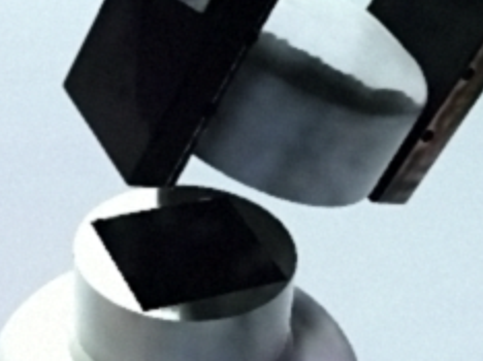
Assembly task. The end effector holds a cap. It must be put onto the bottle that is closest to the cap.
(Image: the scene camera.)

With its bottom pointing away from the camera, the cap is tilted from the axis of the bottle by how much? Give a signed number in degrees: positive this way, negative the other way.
-4
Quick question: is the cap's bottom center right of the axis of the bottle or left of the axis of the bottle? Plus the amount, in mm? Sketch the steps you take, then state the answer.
Bottom at [254, 116], bottle at [186, 248]
Gap along the axis ≈ 12.6 mm
Pushed straight on, it lands at [246, 190]
Its miss has a component of 55.0 px right
Scale that way ≈ 7.06 px/mm
Offset = 55.0 / 7.06 = 7.8 mm
Final answer: right, 7.8 mm
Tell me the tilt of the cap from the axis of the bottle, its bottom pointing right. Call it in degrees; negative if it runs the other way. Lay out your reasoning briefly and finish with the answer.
Bottom at [254, 116]
10 mm back along its center line: [286, 58]
If it were straight, that would be at [260, 54]
The difference has a component of 26.6 px right
At about 7.32 px/mm, that's 26.6 / 7.32 = 3.6 mm
Its top leans asin(3.6 / 10) = 21° that way, so its bottom points left
Final answer: -21
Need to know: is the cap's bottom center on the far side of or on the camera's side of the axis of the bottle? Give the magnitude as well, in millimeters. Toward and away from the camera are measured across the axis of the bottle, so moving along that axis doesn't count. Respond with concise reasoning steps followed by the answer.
Bottom at [254, 116], bottle at [186, 248]
Gap along the axis ≈ 12.6 mm
Pushed straight on, it lands at [246, 190]
Its miss has a component of 64.0 px away from the camera
Scale that way ≈ 4.16 px/mm
Offset = 64.0 / 4.16 = 15.4 mm
Final answer: far side, 15.4 mm
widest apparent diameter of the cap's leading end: 279 px
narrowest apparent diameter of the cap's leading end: 120 px
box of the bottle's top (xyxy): [74, 184, 298, 320]
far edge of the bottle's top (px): [193, 184]
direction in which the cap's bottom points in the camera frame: [-0.46, 0.72, 0.52]
